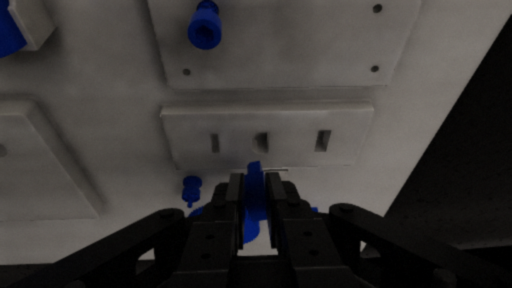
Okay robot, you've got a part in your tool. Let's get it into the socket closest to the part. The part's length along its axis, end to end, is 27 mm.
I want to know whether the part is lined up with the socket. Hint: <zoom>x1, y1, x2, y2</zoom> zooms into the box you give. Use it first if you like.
<zoom>170, 120, 310, 260</zoom>
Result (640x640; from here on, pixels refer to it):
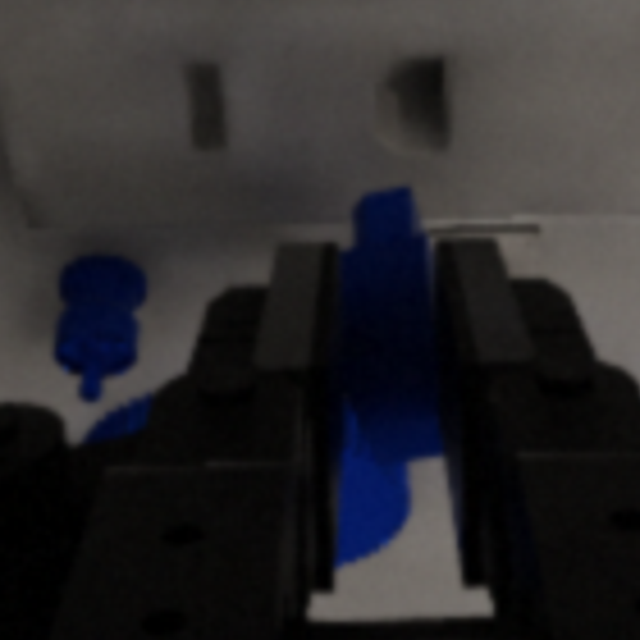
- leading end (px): [395, 234]
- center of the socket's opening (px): [414, 108]
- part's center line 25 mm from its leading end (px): [403, 396]
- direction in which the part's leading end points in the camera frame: [-0.04, -0.68, 0.74]
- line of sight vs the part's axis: 48°

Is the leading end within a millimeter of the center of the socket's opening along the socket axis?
no
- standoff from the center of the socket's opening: 14.9 mm
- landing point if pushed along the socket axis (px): [390, 146]

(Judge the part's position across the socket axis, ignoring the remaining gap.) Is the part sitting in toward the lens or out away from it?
out

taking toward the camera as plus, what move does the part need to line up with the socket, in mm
+7.4 mm

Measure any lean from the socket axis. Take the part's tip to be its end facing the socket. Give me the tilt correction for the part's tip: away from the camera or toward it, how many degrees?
Toward the camera, 5°

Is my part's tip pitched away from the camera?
Yes.
